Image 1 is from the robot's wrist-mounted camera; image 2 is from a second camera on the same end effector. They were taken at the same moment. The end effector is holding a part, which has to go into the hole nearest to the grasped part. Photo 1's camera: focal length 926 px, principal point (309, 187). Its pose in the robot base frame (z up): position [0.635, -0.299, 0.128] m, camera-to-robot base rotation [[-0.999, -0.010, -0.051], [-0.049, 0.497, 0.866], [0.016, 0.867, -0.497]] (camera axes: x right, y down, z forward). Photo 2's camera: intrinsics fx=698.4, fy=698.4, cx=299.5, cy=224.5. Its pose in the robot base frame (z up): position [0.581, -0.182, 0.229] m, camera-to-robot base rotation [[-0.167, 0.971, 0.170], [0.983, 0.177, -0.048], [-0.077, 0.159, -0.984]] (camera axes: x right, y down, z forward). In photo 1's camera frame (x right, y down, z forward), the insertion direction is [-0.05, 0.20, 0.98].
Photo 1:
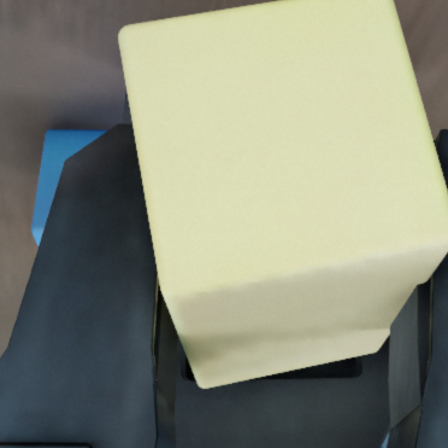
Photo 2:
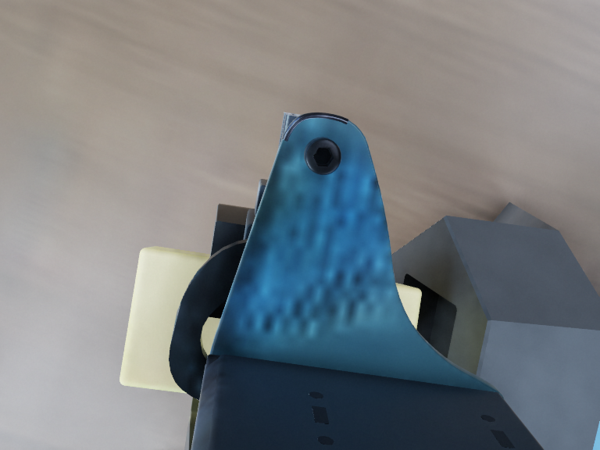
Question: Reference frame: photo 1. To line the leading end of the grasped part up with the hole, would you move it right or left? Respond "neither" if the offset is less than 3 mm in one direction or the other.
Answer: neither
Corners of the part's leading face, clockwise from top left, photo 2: (390, 280), (424, 289), (404, 421), (373, 392)
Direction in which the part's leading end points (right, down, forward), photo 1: [-0.06, 0.34, 0.94]
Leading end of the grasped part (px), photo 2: (396, 345)
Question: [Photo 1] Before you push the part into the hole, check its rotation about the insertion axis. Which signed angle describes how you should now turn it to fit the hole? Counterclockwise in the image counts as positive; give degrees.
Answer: -11°
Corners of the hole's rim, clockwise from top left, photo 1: (181, 200), (357, 198), (362, 377), (180, 381)
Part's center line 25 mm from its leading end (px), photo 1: (275, 236)
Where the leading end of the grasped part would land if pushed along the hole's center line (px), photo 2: (417, 346)
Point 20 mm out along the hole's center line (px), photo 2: (339, 341)
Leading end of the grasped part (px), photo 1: (272, 282)
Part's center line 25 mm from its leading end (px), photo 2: (294, 330)
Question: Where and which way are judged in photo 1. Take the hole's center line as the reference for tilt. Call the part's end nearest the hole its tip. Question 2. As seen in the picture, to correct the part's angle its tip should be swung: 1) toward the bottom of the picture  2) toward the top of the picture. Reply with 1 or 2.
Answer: 2
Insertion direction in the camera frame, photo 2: [0.96, 0.12, 0.26]
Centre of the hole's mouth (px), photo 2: (417, 347)
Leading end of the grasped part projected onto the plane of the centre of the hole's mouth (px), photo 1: (271, 285)
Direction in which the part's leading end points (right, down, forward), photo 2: [0.98, 0.15, 0.12]
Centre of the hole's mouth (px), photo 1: (271, 287)
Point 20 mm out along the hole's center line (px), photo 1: (272, 273)
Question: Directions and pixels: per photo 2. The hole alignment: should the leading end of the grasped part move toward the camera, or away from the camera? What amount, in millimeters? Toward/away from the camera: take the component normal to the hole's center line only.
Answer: 0.3 mm toward
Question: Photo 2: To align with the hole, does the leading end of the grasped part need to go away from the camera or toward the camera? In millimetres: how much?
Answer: 0.3 mm toward
